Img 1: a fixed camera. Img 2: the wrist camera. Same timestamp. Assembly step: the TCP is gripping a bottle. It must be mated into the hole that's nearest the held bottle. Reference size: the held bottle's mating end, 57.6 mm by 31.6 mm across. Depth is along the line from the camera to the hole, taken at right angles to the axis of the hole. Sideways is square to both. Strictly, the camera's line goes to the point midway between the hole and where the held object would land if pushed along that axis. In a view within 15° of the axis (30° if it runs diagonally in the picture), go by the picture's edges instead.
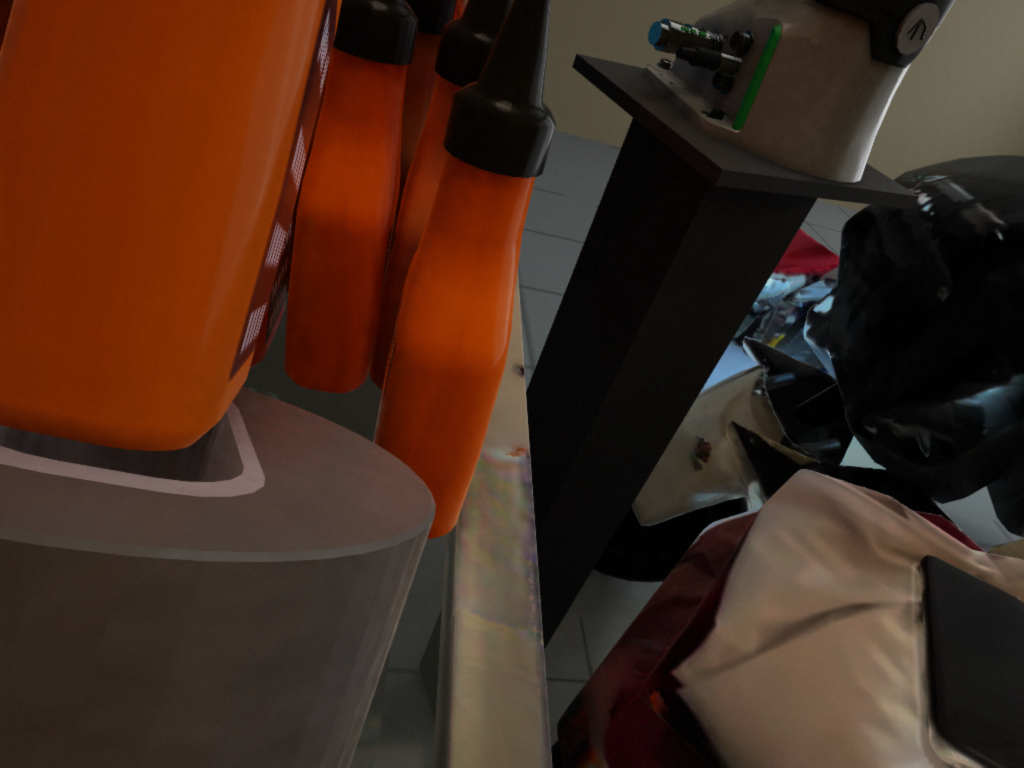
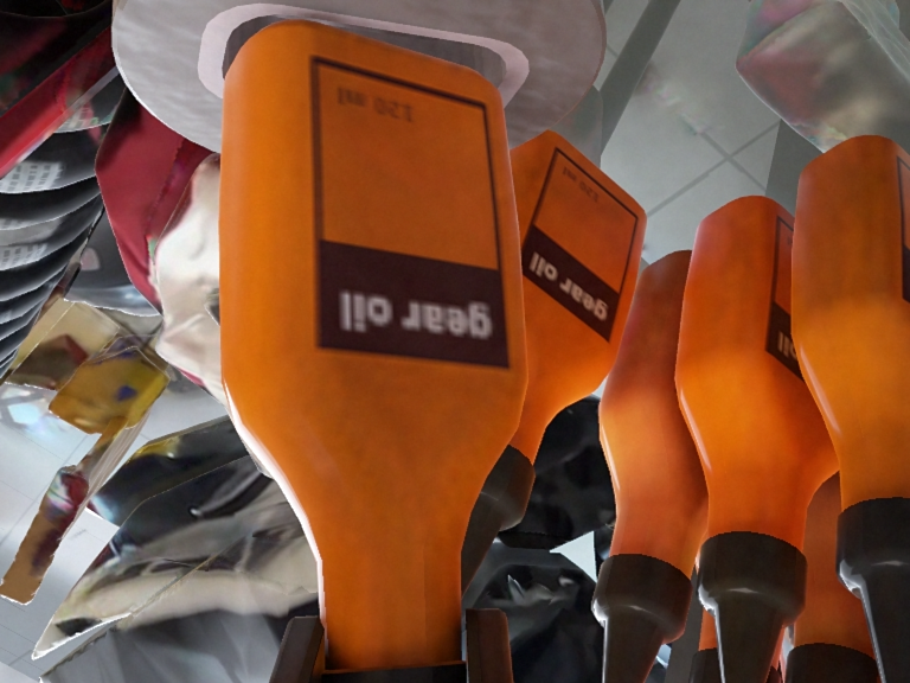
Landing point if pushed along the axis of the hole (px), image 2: [366, 72]
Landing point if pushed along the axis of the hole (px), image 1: [118, 408]
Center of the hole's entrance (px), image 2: [366, 74]
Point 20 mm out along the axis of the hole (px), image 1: [162, 285]

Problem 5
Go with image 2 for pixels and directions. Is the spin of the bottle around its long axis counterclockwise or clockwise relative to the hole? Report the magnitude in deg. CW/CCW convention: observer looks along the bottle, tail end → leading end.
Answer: Clockwise, 11°

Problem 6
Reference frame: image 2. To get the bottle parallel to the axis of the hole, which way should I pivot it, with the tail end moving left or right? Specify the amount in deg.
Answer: 0°

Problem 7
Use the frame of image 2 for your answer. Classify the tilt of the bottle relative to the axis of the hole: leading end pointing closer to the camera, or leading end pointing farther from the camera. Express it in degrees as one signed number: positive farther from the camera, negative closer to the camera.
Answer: 3

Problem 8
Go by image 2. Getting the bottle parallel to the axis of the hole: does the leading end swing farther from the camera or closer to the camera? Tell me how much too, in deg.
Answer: Closer, 3°
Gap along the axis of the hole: 1.8 mm
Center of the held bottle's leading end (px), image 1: [122, 397]
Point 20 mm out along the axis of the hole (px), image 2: [369, 161]
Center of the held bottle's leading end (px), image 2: [366, 80]
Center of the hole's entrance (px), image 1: [123, 409]
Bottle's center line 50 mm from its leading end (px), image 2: [377, 303]
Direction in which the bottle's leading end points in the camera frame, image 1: [-0.28, 0.96, 0.08]

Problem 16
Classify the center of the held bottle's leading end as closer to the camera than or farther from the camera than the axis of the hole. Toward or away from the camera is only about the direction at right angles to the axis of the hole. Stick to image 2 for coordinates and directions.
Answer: Closer

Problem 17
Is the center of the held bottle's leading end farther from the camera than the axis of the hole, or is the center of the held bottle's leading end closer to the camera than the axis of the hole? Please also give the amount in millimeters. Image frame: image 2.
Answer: Closer, 0.7 mm

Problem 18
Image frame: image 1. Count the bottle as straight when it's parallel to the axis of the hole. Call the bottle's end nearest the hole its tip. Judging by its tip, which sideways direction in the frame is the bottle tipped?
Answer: Right

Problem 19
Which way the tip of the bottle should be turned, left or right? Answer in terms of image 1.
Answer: It should be turned to the left.

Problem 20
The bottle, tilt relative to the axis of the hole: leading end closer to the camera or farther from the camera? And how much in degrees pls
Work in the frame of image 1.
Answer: 0°

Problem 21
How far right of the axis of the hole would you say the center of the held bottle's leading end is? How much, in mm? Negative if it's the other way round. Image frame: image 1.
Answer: -0.7

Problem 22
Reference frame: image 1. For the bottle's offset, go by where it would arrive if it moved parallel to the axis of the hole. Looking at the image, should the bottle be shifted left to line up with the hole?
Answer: No
